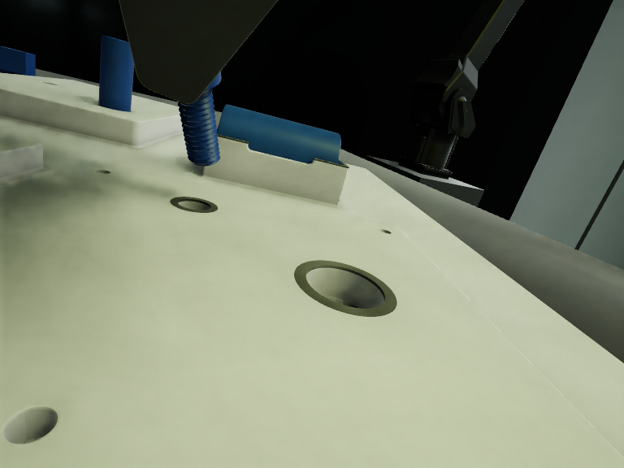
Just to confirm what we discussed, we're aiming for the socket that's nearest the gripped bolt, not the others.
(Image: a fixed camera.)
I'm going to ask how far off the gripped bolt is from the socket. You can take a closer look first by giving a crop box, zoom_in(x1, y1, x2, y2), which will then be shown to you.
zoom_in(110, 90, 270, 250)
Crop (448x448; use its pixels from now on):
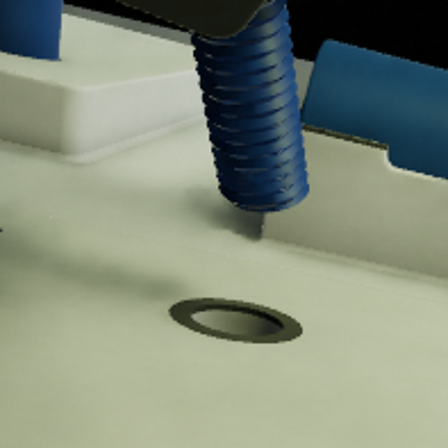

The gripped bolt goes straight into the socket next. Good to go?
Not yet. Tilt the gripped bolt's top 14 degrees right and 23 degrees farther from the camera, pivoting on its leading end. Shift the gripped bolt 1 mm left. Then guide it straight in.

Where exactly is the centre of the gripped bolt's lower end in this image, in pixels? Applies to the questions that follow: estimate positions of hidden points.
(265, 189)

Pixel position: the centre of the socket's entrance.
(237, 319)

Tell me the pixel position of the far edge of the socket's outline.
(239, 306)

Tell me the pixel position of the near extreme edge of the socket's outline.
(235, 334)

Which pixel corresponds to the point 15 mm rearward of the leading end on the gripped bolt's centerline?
(241, 36)

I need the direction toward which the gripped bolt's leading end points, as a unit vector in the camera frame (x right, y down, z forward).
[-0.09, 0.70, 0.71]

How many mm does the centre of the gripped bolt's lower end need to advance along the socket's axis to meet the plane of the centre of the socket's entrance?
13 mm

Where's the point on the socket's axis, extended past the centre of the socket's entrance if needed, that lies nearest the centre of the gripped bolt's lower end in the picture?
(256, 188)

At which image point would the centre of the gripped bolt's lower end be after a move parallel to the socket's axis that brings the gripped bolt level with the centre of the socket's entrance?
(245, 320)
